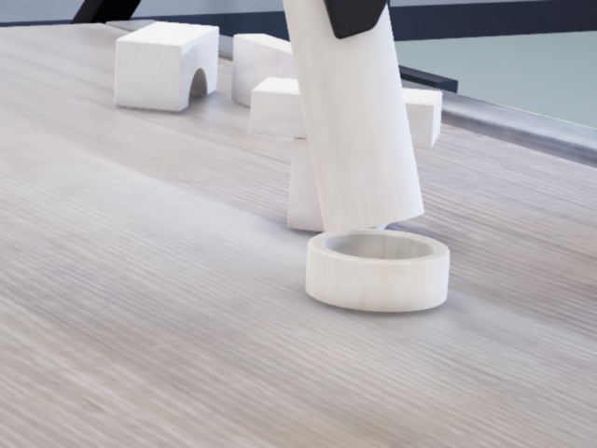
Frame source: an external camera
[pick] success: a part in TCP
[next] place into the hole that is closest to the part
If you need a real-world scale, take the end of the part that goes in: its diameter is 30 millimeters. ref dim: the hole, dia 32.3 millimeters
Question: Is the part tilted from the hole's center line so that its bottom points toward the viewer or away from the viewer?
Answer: Toward

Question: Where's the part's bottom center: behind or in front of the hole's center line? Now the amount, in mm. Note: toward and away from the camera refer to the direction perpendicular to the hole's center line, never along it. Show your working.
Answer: Bottom at (374, 221), hole at (379, 244)
Gap along the axis ≈ 7.0 mm
Pushed straight in, it lands at (373, 244)
Its miss has a component of 0.4 px toward the viewer
Scale that way ≈ 0.8 px/mm
Offset = 0.4 / 0.8 = 0.5 mm
Answer: 0.5 mm in front

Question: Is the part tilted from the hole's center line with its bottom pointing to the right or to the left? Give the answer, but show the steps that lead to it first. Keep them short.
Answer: Bottom at (374, 221)
50 mm back along its center line: (343, 55)
If it were straight, that would be at (384, 54)
The difference has a component of 41.2 px to the left
At about 3.42 px/mm, that's 41.2 / 3.42 = 12.0 mm
Its upper end leans asin(12.0 / 50) = 14° that way, so its bottom points to the right
Answer: Right

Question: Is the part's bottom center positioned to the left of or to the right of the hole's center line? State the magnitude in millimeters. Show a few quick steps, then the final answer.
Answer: Bottom at (374, 221), hole at (379, 244)
Gap along the axis ≈ 7.0 mm
Pushed straight in, it lands at (373, 244)
Its miss has a component of 6.1 px to the left
Scale that way ≈ 3.37 px/mm
Offset = 6.1 / 3.37 = 1.8 mm
Answer: 1.8 mm left

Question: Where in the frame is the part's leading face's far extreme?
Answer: (376, 216)
